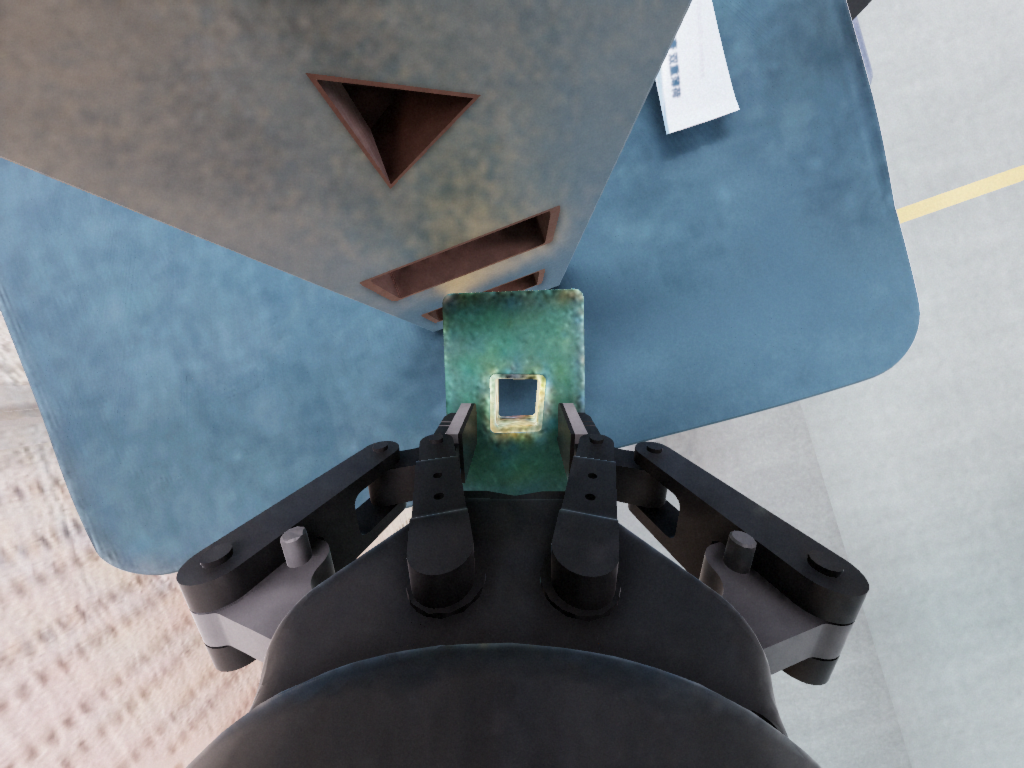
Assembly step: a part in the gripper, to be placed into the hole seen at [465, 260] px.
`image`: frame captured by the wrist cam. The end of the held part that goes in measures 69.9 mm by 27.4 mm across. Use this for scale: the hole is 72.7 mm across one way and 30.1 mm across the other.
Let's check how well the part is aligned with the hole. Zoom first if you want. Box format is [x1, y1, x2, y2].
[300, 120, 730, 550]
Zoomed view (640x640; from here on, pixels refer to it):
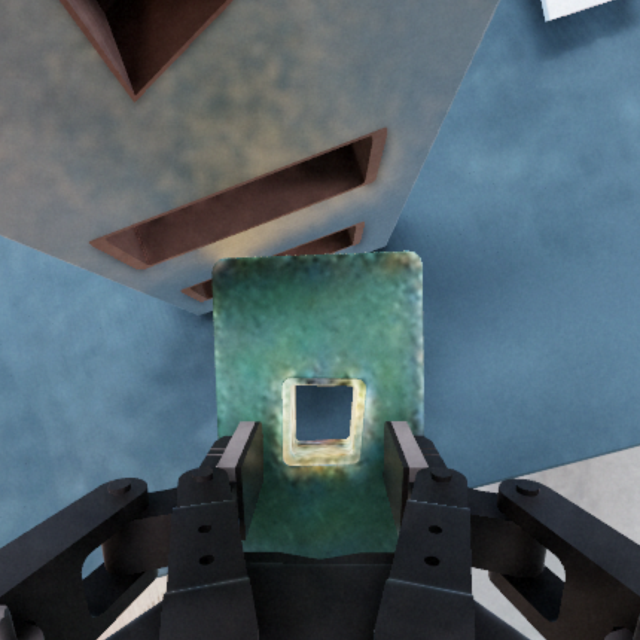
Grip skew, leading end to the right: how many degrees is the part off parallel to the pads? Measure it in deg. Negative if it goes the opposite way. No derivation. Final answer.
-1
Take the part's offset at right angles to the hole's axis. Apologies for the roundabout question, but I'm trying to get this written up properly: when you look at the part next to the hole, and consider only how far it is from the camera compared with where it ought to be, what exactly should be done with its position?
Move it closer to the camera
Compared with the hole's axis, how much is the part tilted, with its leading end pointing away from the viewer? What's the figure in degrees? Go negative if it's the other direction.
-5
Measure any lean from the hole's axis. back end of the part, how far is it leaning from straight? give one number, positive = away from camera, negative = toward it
+5°
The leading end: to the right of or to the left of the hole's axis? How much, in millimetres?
15.5 mm right
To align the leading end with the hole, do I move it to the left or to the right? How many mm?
15.5 mm left
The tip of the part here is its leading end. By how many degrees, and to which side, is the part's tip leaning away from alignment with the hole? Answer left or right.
19 degrees, right
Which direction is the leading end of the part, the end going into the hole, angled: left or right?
right
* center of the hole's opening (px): [247, 208]
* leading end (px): [317, 258]
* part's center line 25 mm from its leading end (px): [319, 330]
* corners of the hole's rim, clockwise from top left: [102, 239], [374, 134], [364, 183], [148, 265]
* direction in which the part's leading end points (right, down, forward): [-0.02, -0.99, -0.14]
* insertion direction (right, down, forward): [-0.34, -0.94, -0.04]
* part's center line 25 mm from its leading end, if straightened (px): [341, 325]
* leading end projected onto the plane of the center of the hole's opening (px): [305, 225]
